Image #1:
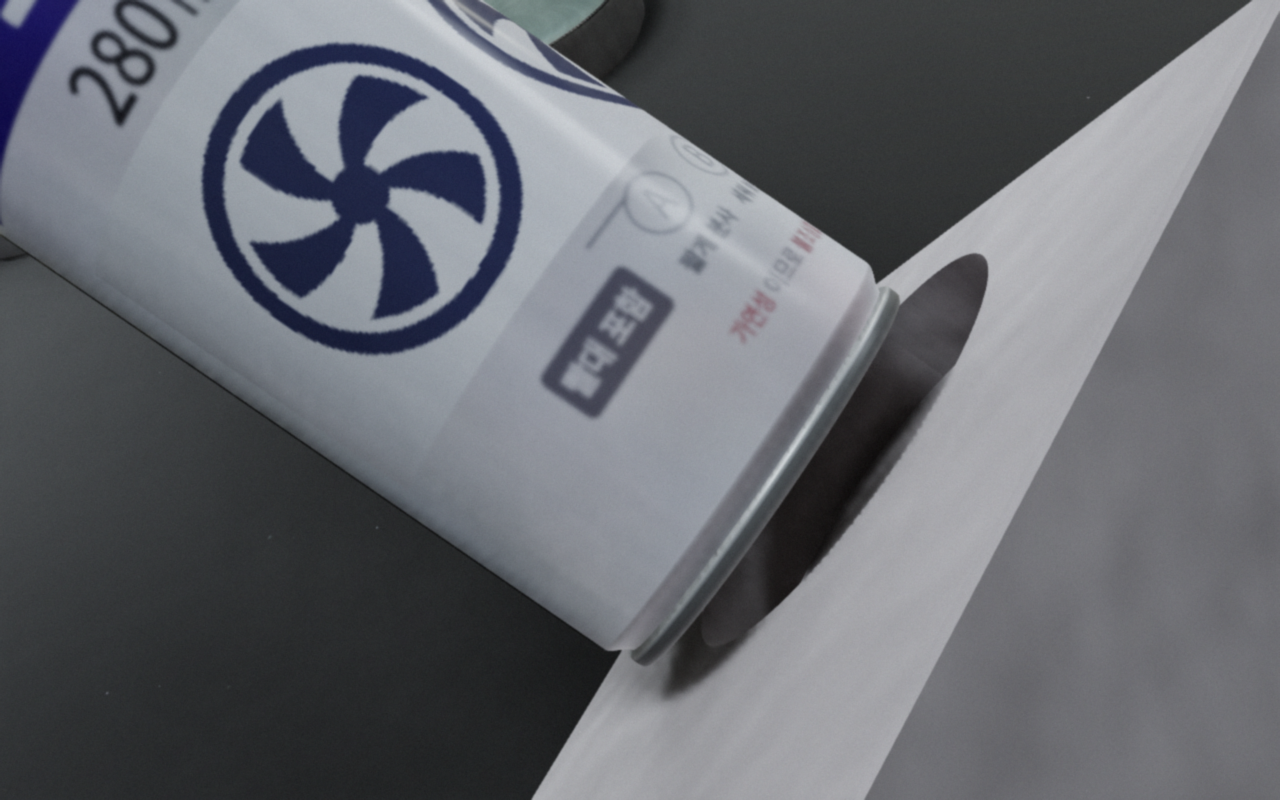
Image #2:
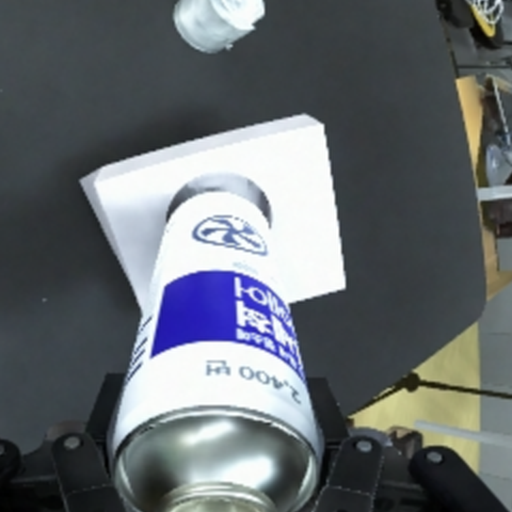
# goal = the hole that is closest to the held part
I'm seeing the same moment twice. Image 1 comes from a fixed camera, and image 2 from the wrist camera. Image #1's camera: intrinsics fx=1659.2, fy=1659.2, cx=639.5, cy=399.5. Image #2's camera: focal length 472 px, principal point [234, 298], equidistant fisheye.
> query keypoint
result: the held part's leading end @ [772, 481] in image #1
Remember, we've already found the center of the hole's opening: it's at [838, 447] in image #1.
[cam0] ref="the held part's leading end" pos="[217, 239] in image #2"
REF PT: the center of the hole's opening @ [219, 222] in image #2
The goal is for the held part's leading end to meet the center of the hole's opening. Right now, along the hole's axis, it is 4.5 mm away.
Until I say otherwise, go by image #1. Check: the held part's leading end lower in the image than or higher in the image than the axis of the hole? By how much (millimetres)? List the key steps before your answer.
Leading end at [772, 481], hole at [838, 447]
Gap along the axis ≈ 4.5 mm
Pushed straight in, it lands at [799, 500]
Its miss has a component of 65.8 px toward the bottom of the picture
Scale that way ≈ 7.69 px/mm
Offset = 65.8 / 7.69 = 8.6 mm
Answer: 8.6 mm lower
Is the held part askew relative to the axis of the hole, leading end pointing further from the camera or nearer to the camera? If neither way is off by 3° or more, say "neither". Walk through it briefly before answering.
If it were straight, the held part would be seen about 79° from end-on
It's seen about 85° from end-on
Its back end leans 85 - 79 = 6° further from the camera, so its leading end points nearer to the camera
Answer: Nearer
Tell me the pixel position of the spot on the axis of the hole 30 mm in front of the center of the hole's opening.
[649, 315]
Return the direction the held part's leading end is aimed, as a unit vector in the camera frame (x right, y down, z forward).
[0.83, 0.56, -0.01]
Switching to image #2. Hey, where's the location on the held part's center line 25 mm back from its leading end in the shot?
[217, 258]
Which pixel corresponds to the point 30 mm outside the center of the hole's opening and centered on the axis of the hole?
[225, 244]
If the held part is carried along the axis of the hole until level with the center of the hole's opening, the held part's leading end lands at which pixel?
[216, 236]
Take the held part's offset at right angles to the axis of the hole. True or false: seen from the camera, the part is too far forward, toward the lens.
False
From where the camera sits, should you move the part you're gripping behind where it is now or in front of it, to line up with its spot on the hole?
In front
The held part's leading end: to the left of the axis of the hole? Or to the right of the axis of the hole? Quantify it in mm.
3.5 mm left
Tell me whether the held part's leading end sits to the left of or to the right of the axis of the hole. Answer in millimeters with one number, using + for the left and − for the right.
3.5
